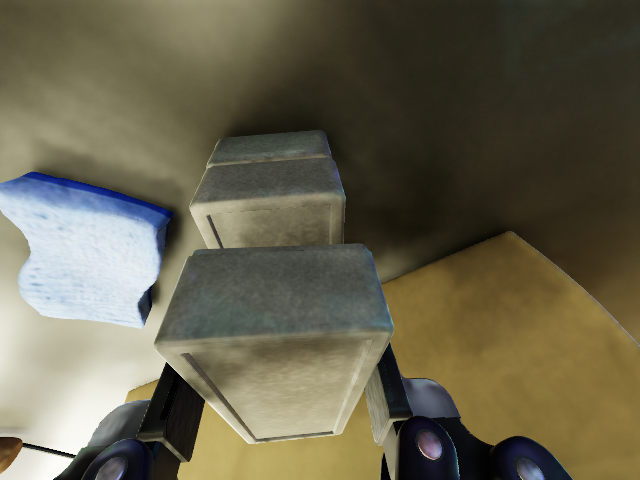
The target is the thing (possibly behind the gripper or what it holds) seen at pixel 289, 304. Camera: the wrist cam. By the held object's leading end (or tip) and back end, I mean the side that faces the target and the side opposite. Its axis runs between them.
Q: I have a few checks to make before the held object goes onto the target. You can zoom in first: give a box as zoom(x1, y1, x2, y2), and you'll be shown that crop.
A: zoom(110, 70, 460, 420)
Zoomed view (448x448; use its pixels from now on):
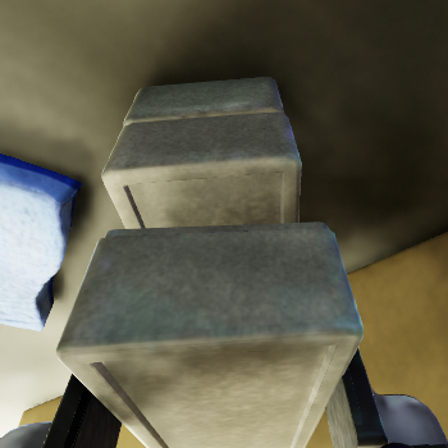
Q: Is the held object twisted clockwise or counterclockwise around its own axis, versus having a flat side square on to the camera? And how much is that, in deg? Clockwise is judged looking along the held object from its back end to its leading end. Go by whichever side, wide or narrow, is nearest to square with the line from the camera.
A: 2° counterclockwise
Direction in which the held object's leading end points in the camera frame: [-0.09, -0.70, 0.71]
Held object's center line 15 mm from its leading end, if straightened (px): (231, 389)
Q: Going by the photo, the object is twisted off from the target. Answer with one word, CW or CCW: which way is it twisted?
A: CW
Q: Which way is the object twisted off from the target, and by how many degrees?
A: Clockwise, 4°
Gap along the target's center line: 16.2 mm
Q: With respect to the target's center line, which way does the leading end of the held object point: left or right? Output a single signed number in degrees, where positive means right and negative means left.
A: 0
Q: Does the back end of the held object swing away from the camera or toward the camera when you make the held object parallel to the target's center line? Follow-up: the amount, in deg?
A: 1° toward
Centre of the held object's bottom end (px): (231, 345)
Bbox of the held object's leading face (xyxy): [102, 218, 329, 405]
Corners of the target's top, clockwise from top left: (94, 170), (303, 153), (293, 362), (193, 373)
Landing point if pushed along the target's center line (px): (230, 305)
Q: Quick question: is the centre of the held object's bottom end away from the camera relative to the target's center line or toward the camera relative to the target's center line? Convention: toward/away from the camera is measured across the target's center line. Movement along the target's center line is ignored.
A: Away
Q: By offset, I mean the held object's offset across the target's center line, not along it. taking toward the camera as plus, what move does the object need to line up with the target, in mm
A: +3.8 mm
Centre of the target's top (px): (229, 300)
